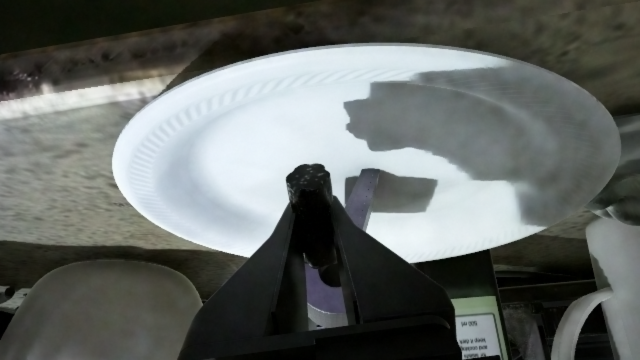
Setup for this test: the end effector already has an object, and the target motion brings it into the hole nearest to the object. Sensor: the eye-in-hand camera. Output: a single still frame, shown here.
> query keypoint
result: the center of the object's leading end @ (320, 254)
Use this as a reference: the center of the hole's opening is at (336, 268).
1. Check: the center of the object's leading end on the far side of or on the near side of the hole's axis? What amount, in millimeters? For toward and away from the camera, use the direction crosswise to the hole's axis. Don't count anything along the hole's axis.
Near side, 3.0 mm
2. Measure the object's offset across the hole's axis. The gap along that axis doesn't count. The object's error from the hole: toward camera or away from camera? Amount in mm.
Toward camera, 3.0 mm.
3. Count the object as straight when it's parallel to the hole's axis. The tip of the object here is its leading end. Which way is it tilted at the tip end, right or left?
right
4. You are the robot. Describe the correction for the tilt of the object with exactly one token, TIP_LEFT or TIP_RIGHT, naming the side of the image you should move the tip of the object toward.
TIP_LEFT
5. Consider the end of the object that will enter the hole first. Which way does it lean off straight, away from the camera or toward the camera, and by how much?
Toward the camera, 27.5°
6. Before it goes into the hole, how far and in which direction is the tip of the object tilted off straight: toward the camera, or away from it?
27.5° toward the camera
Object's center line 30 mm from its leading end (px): (310, 193)
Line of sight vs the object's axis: 44.9°
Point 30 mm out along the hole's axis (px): (336, 247)
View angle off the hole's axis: 15.5°
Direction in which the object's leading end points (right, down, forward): [0.12, 0.79, 0.60]
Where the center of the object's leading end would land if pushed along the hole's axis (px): (322, 275)
